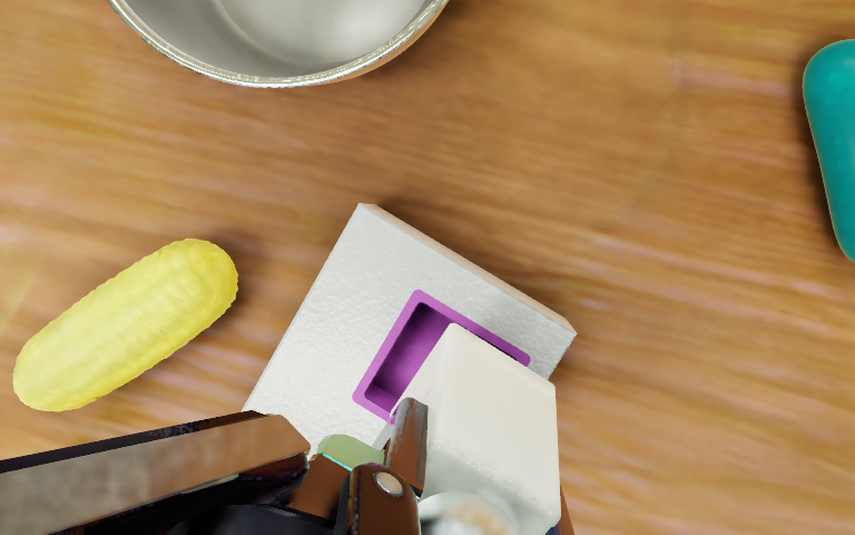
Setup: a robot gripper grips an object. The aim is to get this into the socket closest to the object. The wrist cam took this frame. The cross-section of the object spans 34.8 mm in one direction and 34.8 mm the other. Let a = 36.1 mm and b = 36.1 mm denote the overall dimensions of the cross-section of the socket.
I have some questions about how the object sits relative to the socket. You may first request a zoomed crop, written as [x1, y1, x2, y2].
[350, 155, 730, 535]
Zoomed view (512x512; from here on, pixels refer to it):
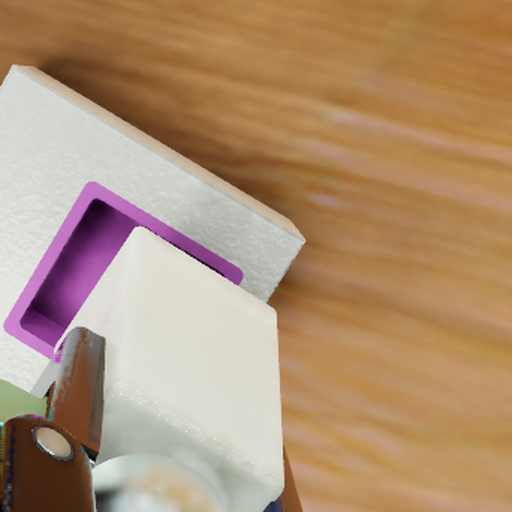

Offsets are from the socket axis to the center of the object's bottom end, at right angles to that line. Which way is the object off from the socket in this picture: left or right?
right

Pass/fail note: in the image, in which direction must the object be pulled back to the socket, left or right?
Left

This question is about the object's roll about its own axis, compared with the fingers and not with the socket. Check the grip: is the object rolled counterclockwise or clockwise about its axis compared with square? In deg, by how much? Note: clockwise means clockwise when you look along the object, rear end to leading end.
clockwise, 1°

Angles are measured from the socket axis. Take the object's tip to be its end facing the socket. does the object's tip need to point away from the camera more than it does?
yes

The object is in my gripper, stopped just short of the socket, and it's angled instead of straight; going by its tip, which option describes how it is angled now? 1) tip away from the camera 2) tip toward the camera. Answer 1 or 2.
2

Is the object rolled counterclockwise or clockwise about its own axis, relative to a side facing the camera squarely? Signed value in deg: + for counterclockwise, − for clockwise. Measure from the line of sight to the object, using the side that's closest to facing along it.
-28

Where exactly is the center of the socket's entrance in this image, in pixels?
[121, 301]

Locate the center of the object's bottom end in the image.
[163, 330]

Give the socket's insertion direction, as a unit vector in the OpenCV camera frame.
[0.09, -0.09, 0.99]

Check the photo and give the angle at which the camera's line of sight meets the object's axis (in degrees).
26°

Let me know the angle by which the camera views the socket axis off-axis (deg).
16°

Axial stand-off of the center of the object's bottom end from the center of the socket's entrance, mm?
16 mm

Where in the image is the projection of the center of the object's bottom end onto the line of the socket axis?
[115, 321]

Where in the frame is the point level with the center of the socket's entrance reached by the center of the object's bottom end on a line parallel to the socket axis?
[165, 308]

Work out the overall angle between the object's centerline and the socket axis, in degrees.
9°
